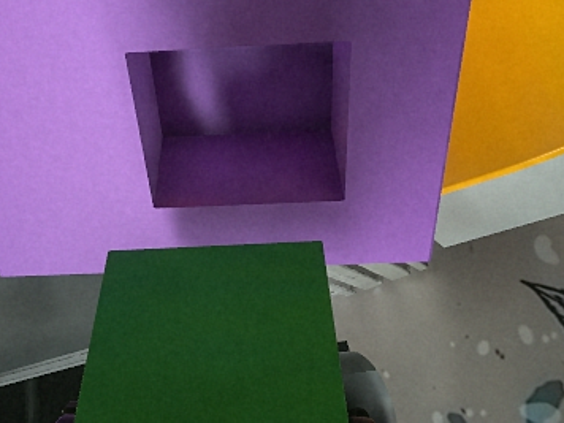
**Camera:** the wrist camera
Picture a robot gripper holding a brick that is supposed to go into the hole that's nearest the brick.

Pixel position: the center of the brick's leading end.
[223, 312]
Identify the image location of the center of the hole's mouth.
[243, 132]
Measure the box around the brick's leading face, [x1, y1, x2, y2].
[107, 239, 324, 373]
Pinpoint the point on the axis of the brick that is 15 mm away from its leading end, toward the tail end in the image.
[221, 406]
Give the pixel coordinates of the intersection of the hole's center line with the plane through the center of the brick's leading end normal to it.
[245, 218]
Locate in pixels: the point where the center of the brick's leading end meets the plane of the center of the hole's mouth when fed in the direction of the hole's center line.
[224, 223]
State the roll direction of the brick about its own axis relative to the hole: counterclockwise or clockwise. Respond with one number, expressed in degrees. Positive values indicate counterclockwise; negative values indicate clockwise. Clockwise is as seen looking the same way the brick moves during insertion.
1
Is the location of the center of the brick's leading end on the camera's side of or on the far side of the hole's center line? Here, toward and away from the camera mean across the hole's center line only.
far side
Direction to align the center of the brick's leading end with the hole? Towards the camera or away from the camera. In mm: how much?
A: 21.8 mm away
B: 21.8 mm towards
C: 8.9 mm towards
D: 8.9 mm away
B
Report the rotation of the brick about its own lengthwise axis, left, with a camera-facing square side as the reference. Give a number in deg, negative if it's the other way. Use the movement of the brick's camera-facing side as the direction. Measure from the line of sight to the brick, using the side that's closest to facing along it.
6
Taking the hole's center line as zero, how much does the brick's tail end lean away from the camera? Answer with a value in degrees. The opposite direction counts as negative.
-1
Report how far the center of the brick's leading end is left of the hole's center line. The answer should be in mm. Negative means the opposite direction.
3.3
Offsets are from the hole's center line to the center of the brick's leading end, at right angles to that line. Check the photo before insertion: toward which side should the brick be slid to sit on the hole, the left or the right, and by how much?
The right, 3.3 mm
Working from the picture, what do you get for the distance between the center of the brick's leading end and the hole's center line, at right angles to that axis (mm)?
22.1 mm
